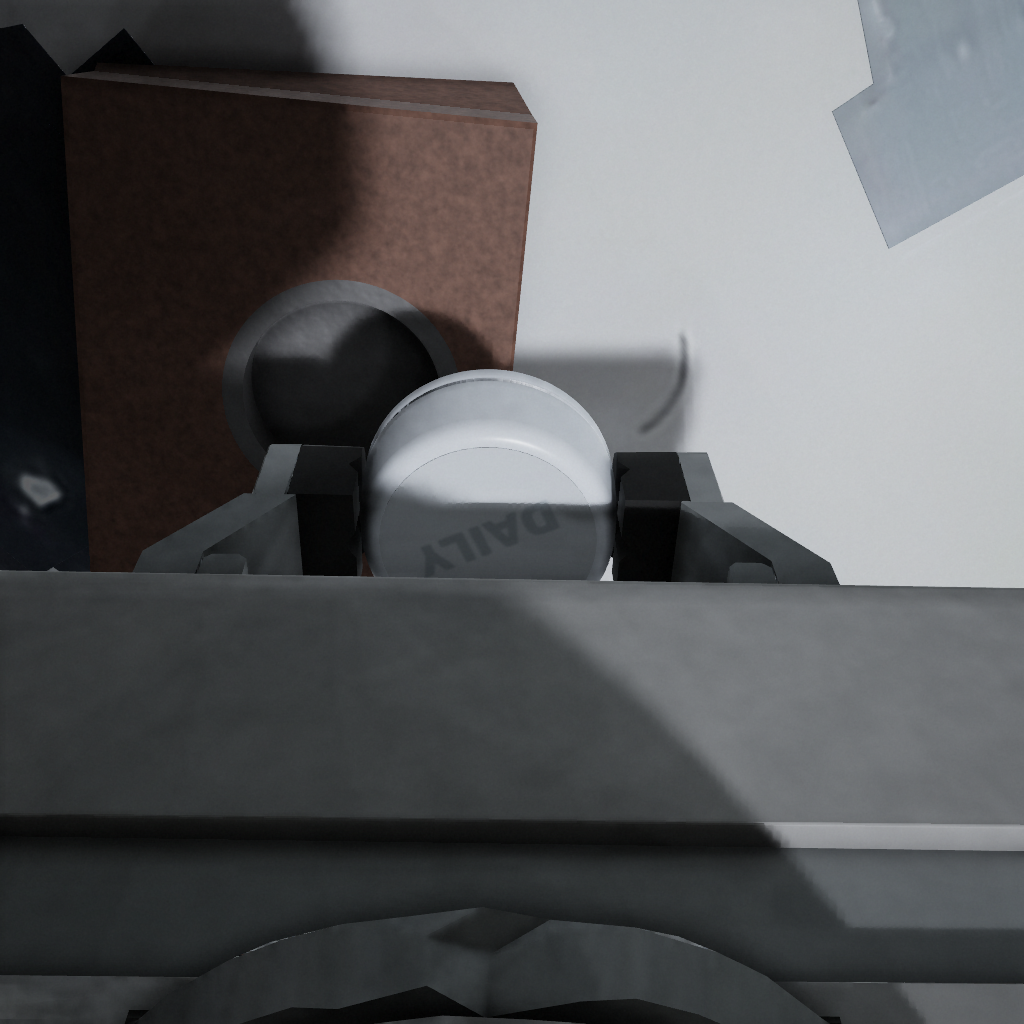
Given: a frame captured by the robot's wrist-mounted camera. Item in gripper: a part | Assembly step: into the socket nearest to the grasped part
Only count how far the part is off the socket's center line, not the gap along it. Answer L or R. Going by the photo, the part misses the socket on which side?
R
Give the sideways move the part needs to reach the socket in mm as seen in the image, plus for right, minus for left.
-30.1 mm
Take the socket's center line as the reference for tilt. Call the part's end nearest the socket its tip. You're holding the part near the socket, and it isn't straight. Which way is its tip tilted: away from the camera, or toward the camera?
toward
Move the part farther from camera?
Yes
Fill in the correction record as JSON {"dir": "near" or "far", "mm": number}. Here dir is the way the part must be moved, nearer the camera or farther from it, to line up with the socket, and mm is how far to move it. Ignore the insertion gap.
{"dir": "far", "mm": 17.2}
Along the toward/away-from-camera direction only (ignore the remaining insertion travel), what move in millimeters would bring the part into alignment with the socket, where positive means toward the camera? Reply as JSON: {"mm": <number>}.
{"mm": -17.2}
